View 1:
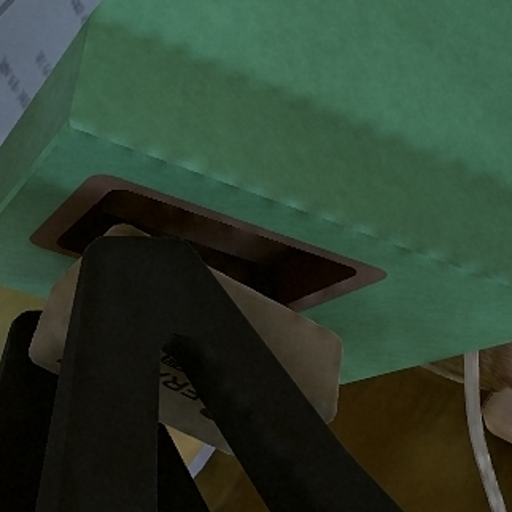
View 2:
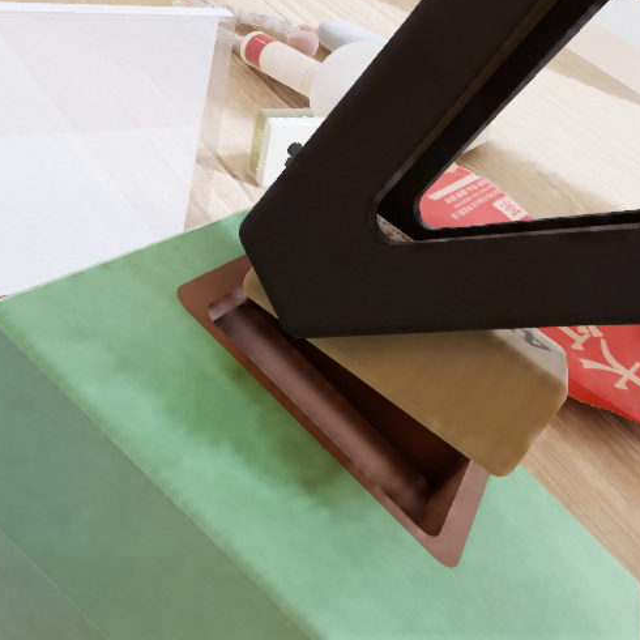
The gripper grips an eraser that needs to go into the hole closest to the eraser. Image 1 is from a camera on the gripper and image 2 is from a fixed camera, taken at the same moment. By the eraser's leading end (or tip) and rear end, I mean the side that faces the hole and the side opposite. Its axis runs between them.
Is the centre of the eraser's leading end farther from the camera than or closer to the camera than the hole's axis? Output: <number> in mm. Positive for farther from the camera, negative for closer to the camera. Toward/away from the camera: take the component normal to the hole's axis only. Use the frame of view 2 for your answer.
-2.7
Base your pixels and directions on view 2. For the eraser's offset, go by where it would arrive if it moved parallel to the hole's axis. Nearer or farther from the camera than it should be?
nearer
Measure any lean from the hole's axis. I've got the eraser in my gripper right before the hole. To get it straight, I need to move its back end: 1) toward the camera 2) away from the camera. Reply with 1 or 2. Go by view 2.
1
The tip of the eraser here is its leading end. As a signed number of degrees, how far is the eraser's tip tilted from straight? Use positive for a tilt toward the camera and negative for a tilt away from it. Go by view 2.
+8°
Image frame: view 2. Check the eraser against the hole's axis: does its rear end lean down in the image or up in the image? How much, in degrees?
10° up
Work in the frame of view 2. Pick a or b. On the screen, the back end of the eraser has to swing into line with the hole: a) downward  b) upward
a
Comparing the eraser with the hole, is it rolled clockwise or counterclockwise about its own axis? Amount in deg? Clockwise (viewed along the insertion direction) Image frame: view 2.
1° clockwise
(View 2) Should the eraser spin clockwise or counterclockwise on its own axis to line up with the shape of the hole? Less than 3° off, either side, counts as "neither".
neither
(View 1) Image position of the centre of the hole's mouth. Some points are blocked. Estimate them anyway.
[201, 257]
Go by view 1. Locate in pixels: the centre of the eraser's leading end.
[194, 309]
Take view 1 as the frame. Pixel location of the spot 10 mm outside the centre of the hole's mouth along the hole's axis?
[193, 321]
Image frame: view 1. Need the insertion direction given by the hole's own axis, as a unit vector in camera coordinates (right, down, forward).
[0.15, -0.89, 0.42]
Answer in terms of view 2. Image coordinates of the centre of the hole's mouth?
[350, 389]
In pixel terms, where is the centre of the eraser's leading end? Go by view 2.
[387, 366]
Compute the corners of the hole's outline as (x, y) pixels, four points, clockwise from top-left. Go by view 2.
[200, 308], [282, 263], [473, 454], [435, 544]
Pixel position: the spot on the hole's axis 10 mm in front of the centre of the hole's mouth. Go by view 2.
[401, 339]
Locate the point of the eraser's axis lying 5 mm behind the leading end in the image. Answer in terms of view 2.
[409, 335]
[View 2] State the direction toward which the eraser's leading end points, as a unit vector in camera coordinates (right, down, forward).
[-0.58, 0.81, 0.08]
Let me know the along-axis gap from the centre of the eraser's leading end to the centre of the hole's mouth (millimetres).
7.2
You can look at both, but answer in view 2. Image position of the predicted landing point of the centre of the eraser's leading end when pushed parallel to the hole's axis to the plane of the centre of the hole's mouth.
[350, 402]
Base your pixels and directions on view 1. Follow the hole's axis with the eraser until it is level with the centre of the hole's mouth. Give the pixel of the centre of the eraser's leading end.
[199, 264]
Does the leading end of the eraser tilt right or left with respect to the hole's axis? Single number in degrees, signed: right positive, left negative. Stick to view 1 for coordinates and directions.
5
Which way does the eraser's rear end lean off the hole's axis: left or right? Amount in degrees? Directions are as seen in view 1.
5° left
